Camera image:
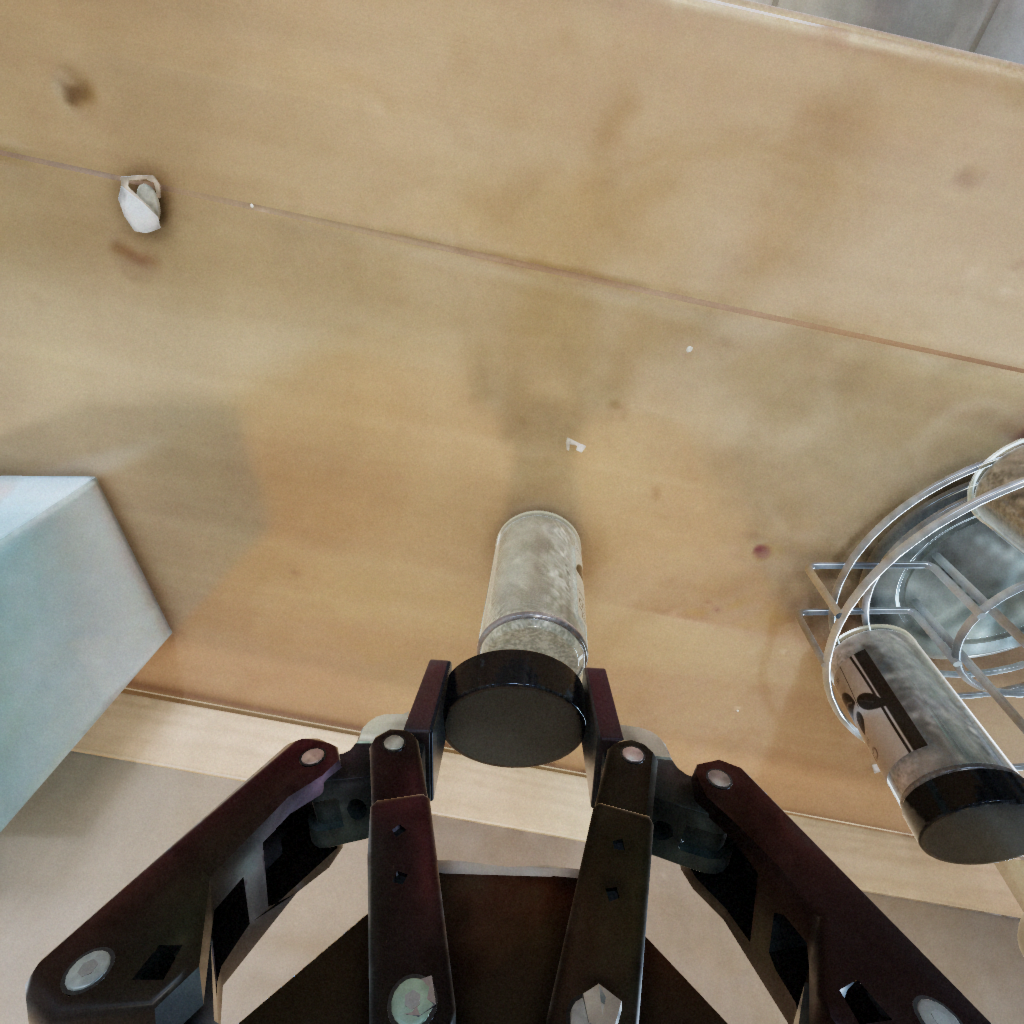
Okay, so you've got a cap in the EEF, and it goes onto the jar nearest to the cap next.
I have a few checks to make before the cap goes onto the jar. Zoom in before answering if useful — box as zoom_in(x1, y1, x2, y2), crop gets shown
zoom_in(370, 450, 660, 740)
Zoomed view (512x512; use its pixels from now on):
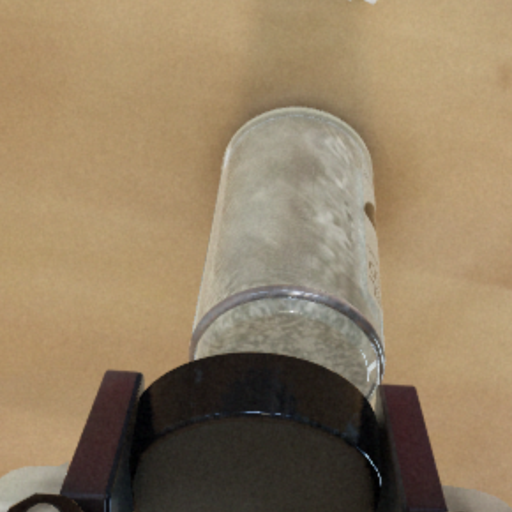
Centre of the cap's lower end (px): [253, 431]
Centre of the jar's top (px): [283, 405]
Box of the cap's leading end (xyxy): [130, 351, 377, 500]
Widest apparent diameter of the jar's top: 193 px
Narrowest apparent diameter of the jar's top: 133 px
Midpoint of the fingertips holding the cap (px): [256, 415]
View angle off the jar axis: 48.8 degrees
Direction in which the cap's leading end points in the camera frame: [0.03, -0.59, 0.81]
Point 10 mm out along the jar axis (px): [281, 445]
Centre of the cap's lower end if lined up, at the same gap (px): [278, 490]
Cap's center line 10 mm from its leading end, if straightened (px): [249, 479]
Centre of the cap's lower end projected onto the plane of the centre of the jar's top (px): [261, 348]
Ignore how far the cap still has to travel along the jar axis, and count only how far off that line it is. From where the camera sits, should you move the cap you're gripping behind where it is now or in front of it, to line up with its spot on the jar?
Behind
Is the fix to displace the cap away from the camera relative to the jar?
Yes
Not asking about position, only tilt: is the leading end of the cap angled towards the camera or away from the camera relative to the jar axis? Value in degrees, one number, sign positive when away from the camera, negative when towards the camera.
-4.7
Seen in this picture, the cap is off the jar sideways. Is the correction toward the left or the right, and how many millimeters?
Toward the right, 5 mm
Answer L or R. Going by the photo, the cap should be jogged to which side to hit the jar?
R
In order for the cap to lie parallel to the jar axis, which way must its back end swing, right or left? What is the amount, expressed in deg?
Left, 3.2 degrees
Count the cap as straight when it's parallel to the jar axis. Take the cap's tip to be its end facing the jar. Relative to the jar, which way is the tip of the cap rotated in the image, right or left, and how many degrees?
Left, 3.2 degrees
